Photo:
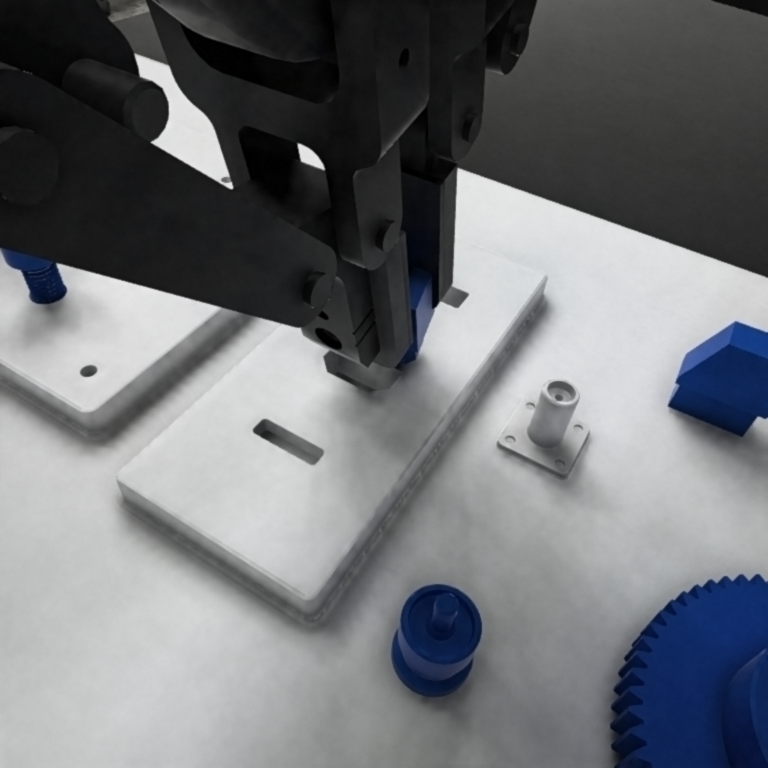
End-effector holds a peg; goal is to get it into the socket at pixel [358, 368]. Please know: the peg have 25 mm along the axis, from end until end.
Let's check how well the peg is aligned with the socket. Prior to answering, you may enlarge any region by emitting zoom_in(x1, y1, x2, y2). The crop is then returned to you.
zoom_in(280, 210, 500, 430)
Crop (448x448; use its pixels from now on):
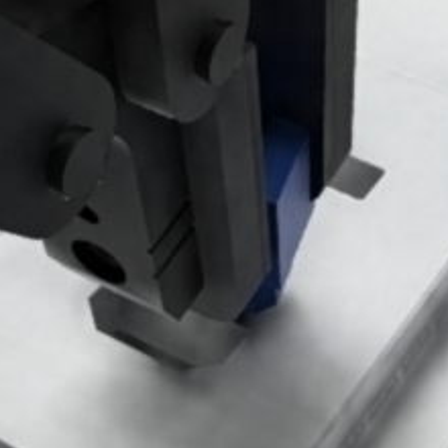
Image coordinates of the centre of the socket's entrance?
(160, 323)
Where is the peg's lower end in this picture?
(216, 274)
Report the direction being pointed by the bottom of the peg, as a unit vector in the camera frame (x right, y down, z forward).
[0.07, 0.52, 0.85]
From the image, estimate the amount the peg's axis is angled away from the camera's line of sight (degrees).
35 degrees
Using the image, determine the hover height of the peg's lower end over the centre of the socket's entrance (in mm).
1 mm
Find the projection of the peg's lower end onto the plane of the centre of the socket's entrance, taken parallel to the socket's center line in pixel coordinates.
(216, 283)
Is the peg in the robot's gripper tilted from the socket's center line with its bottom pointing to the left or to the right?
Right
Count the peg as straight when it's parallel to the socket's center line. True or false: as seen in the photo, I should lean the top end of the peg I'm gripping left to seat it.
False
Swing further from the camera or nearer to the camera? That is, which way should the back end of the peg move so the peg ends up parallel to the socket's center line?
Further
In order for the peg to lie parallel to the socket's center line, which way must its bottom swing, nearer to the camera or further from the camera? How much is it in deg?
Nearer, 12 degrees
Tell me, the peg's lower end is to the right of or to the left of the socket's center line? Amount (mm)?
Right, 6 mm
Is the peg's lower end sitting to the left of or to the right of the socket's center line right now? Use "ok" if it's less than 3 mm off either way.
Right
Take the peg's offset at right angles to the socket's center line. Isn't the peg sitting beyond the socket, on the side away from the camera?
Yes
